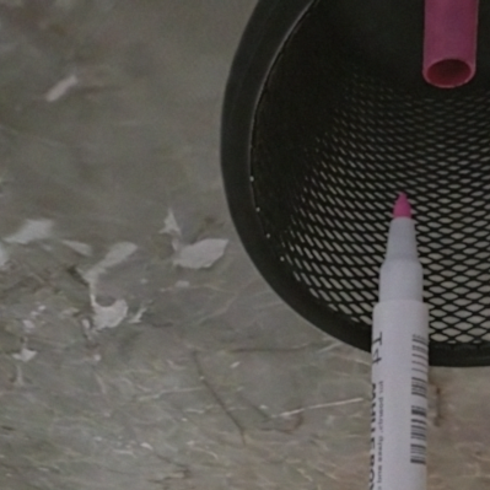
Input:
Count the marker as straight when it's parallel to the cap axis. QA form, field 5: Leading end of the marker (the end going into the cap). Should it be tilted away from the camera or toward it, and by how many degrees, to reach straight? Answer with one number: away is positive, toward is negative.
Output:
-11.4°
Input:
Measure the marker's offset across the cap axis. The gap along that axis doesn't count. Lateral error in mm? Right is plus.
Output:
-8.5 mm
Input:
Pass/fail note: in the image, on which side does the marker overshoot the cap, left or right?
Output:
Left
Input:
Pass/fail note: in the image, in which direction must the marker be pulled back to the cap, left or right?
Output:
Right
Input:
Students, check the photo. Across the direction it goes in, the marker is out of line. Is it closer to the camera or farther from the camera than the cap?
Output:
Closer
